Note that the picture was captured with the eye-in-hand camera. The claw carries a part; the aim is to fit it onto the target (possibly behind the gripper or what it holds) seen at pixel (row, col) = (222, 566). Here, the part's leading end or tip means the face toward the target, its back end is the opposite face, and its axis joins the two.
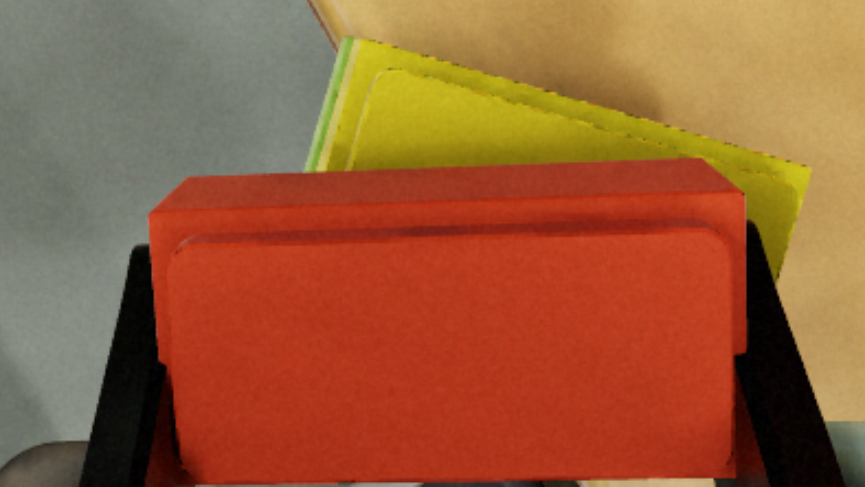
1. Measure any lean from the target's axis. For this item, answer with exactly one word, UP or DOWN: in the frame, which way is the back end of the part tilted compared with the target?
DOWN
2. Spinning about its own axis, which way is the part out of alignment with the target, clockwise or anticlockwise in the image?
It's out anticlockwise.
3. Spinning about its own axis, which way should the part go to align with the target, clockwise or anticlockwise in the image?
It should go clockwise.
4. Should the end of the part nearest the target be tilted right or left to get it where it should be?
left
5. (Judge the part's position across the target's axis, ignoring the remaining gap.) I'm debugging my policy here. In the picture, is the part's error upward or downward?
Downward
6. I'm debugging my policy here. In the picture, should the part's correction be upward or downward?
Upward
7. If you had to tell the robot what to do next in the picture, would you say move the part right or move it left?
I'd say move it right.
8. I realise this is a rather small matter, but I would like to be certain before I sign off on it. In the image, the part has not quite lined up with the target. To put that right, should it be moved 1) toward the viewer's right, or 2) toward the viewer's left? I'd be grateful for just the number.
1
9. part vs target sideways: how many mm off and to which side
16.6 mm, left
